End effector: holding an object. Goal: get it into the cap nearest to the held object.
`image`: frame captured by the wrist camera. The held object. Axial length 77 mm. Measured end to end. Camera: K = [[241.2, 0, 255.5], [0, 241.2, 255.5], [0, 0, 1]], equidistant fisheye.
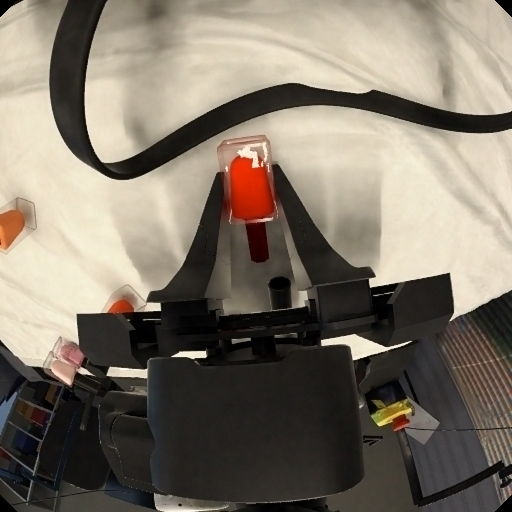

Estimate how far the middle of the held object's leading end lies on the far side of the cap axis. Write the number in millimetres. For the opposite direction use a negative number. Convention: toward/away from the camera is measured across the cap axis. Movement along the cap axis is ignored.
1

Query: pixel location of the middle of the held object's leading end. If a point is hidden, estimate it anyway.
(260, 257)

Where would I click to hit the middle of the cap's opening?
(279, 283)

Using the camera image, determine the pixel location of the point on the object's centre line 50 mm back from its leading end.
(249, 185)

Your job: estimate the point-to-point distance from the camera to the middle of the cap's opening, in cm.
17.4 cm

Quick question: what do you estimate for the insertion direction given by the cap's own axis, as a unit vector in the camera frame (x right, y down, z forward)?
[0.13, 0.83, 0.55]

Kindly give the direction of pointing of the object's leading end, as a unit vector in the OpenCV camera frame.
[0.12, 0.82, 0.56]

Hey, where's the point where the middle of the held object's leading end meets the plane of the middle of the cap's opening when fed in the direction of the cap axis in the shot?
(264, 284)
